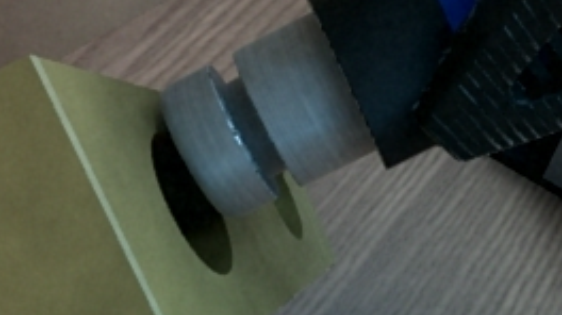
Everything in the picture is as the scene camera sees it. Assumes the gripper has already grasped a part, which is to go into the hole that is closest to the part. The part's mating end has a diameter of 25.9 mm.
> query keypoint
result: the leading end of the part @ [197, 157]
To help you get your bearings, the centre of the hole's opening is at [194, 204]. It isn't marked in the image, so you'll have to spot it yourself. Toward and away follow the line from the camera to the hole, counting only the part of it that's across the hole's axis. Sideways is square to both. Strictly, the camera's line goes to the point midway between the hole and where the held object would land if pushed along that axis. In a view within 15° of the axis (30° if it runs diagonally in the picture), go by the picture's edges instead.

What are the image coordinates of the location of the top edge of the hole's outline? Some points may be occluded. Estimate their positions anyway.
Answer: [158, 131]
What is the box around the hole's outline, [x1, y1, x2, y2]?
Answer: [150, 131, 232, 275]
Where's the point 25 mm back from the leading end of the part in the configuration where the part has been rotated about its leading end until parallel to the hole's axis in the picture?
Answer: [320, 103]
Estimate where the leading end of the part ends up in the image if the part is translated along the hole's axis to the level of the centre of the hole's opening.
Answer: [185, 162]
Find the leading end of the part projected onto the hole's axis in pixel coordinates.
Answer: [206, 199]
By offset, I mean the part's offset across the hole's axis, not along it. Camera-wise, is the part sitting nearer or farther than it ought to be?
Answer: farther
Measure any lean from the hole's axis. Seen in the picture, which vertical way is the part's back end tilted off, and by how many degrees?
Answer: Up, 3°
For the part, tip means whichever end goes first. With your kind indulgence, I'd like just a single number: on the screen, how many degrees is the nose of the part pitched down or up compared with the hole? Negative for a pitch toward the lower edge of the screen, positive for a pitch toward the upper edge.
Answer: -3°
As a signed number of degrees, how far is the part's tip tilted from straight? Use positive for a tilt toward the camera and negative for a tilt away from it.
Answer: +5°
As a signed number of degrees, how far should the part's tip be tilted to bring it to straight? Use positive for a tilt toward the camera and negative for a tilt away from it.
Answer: -5°
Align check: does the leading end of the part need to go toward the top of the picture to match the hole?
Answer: no
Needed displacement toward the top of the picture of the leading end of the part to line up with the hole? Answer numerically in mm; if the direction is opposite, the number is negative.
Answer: -7.3
